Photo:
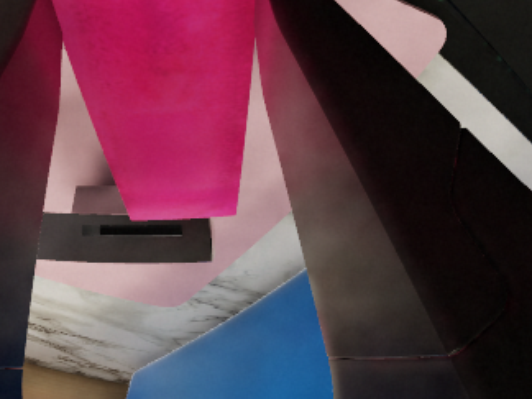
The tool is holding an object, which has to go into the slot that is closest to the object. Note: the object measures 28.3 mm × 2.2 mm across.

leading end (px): (183, 215)
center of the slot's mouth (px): (131, 231)
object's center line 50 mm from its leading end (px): (171, 132)
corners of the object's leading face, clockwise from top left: (131, 214), (234, 208), (235, 216), (131, 221)
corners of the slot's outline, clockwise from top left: (81, 224), (181, 224), (182, 236), (81, 236)
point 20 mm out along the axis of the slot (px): (118, 231)
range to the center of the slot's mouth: 16.4 cm
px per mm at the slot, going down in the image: 3.2
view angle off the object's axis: 19 degrees

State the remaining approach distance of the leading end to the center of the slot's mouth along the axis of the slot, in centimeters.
Can't tell exactly when looking along the axis: probably 0.40 to 2.20 cm. A look from the side would settle it.
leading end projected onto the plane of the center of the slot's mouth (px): (186, 216)

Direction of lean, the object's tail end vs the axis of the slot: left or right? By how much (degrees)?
right, 2 degrees

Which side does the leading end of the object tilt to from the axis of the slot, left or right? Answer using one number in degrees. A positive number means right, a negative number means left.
-2

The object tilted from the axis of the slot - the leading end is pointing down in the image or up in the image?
down

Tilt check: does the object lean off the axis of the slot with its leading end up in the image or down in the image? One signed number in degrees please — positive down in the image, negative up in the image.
+18

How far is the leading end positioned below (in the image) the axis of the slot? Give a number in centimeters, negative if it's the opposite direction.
-0.47

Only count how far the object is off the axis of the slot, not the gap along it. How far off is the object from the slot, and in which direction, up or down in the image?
4.7 mm up

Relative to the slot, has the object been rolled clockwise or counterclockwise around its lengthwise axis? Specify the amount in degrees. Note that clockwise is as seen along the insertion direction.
counterclockwise, 1 degree
